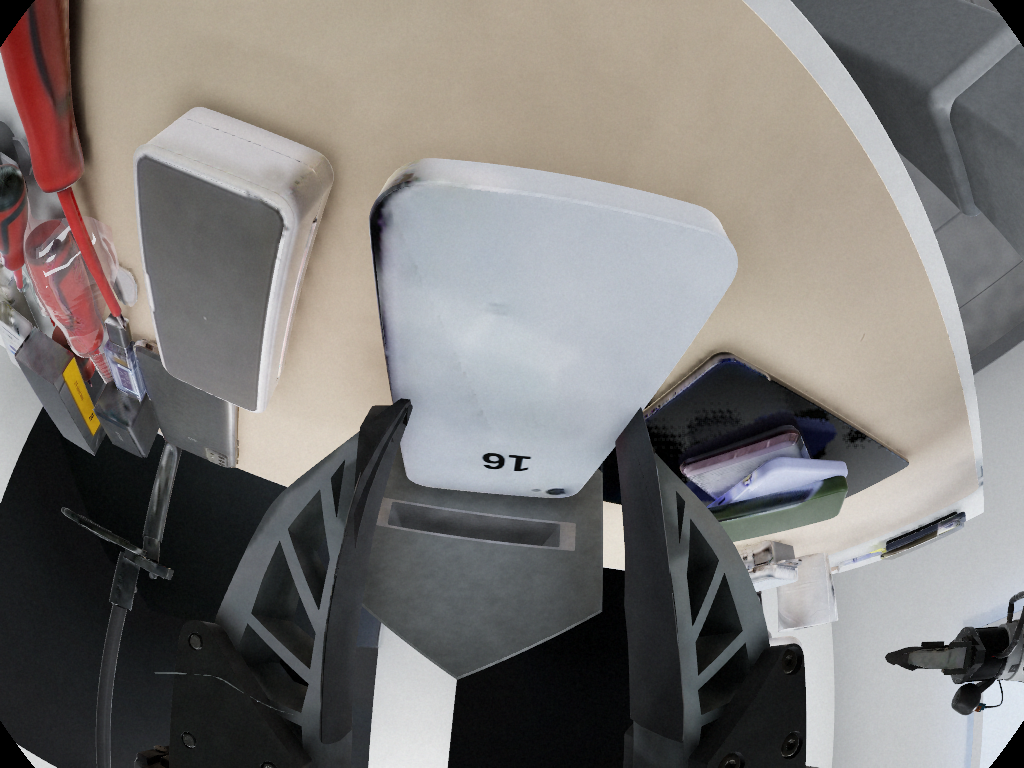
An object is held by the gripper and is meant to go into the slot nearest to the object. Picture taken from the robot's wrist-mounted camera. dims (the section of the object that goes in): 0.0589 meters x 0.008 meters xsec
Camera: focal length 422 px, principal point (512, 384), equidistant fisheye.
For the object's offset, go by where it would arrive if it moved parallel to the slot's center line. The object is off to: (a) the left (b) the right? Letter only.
b
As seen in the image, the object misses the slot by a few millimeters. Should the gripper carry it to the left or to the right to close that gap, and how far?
To the left, 2.6 mm
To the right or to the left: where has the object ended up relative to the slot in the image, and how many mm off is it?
To the right, 2.6 mm
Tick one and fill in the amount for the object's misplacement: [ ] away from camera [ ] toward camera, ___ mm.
Away from camera, 16.1 mm
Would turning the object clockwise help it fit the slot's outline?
Yes.
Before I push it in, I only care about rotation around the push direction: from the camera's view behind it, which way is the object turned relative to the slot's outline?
Counterclockwise
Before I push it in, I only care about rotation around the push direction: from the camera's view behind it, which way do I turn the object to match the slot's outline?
Clockwise
